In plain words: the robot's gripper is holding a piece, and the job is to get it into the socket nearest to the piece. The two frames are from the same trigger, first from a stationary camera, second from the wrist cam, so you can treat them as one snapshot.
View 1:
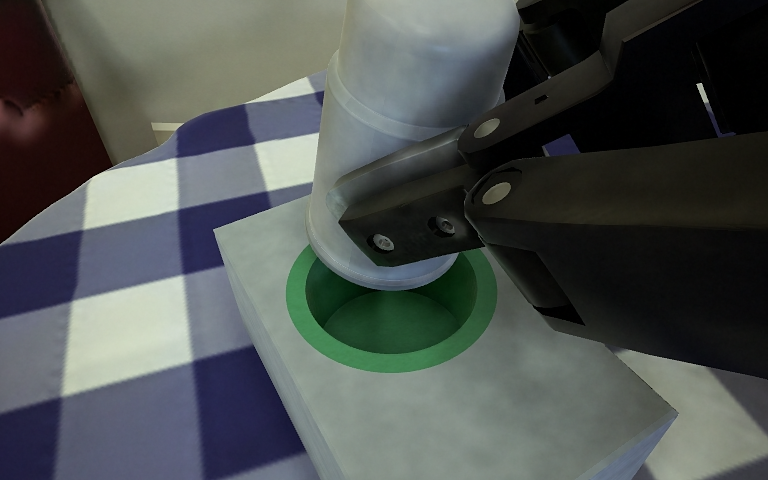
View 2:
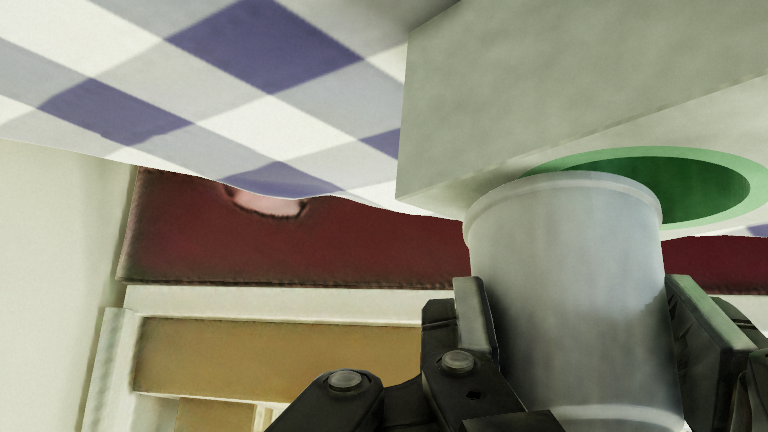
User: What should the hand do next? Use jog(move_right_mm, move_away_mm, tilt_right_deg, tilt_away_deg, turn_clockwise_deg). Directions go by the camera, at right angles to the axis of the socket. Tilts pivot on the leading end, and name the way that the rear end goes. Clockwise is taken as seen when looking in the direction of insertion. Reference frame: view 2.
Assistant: jog(17.1, -4.0, -7, 11, 0)
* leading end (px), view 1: (384, 224)
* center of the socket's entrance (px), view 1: (391, 281)
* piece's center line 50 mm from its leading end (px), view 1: (419, 73)
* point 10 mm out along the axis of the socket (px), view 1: (390, 255)
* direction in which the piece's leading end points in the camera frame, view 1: [-0.15, 0.62, 0.77]
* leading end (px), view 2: (559, 221)
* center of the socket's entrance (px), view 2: (636, 195)
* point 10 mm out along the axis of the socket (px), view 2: (637, 238)
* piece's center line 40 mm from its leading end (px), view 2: (578, 391)
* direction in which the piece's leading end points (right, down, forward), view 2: [0.02, -0.87, 0.49]
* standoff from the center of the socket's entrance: 5 mm
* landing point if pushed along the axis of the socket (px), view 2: (559, 201)
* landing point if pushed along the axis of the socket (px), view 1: (384, 237)
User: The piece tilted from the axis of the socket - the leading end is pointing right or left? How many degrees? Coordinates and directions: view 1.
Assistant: left, 10°
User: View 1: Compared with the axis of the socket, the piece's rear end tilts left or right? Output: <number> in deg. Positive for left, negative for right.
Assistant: -10
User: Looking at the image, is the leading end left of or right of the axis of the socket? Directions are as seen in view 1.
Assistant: left
